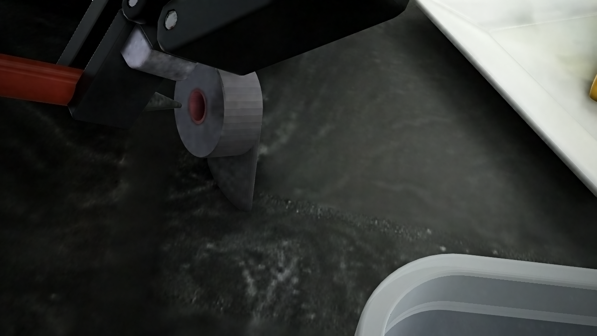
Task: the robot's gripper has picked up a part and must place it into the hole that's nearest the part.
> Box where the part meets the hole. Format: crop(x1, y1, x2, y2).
crop(130, 60, 240, 170)
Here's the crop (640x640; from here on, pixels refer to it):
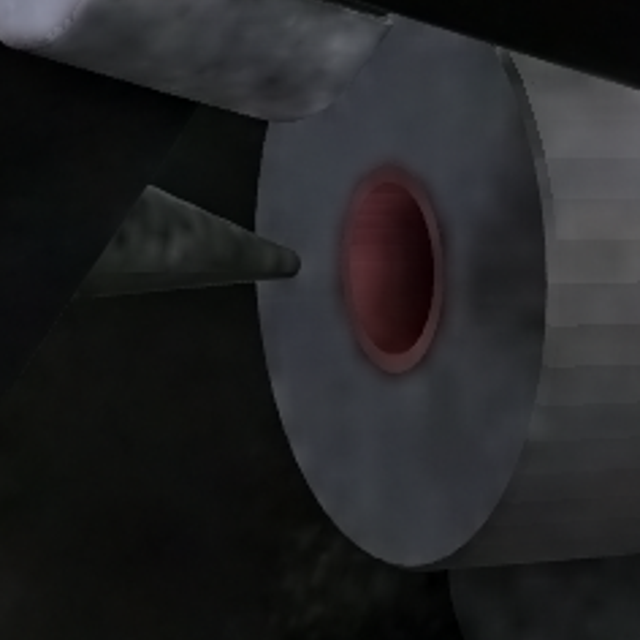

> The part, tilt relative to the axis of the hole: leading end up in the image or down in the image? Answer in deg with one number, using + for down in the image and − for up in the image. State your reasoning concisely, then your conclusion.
Leading end at x=297, y=265
10 mm back along its center line: x=161, y=242
If it were straight, that would be at x=148, y=268
The difference has a component of 25.7 px up in the image
At about 16.72 px/mm, that's 25.7 / 16.72 = 1.5 mm
Its rear end leans asin(1.5 / 10) = 9° that way, so its leading end points down in the image
Answer: 9

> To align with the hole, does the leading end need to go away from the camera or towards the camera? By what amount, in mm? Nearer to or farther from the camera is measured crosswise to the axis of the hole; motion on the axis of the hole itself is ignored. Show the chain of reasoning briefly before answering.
Leading end at x=297, y=265, hole at x=391, y=268
Gap along the axis ≈ 7.6 mm
Pushed straight in, it lands at x=405, y=263
Its miss has a component of 14.2 px towards the camera
Scale that way ≈ 7.66 px/mm
Offset = 14.2 / 7.66 = 1.9 mm
Answer: Away, 1.9 mm

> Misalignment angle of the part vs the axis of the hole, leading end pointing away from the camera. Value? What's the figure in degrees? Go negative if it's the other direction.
9
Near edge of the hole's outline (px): x=434, y=268
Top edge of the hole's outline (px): x=388, y=181
